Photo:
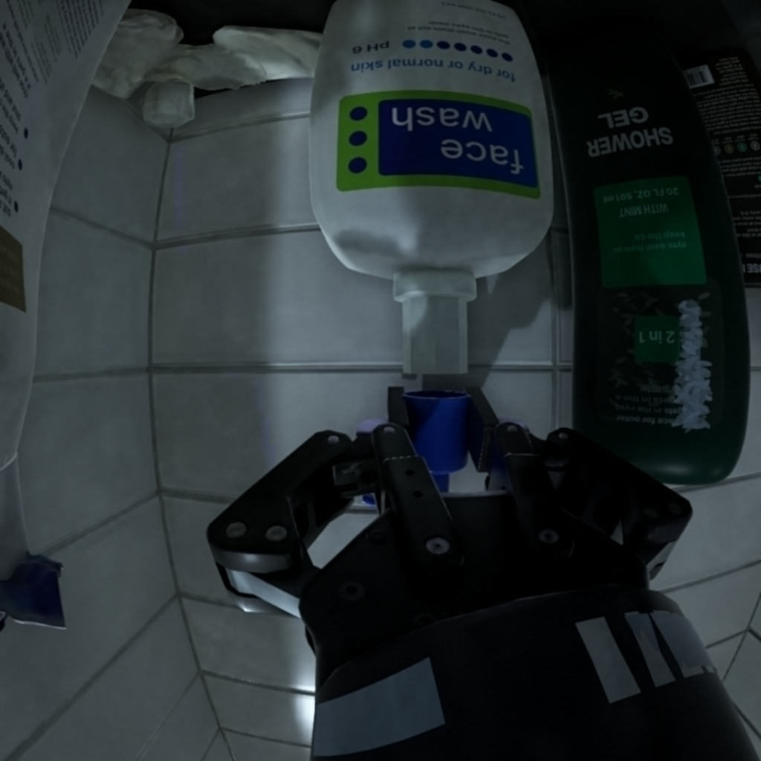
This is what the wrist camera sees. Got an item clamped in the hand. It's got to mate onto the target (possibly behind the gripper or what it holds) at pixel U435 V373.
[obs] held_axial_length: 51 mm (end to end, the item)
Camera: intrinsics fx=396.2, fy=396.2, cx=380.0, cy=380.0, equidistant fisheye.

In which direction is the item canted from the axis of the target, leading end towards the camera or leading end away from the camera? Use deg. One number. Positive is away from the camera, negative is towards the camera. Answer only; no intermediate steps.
-1.6

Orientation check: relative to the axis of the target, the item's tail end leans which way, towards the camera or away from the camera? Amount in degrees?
1.6° away

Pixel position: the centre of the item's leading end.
(435, 394)

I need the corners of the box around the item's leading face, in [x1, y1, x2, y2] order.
[400, 390, 471, 398]

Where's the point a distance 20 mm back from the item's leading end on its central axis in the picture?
(434, 440)

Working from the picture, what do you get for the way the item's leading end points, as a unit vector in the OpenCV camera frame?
[0.00, -1.00, -0.08]

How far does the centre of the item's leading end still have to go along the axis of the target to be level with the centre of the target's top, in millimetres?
9.4 mm

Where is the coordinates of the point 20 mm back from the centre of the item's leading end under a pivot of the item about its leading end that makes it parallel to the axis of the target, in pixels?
(435, 440)

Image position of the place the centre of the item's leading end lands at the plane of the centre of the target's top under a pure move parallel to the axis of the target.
(436, 371)

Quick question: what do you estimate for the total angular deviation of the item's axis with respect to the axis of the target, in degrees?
1.7
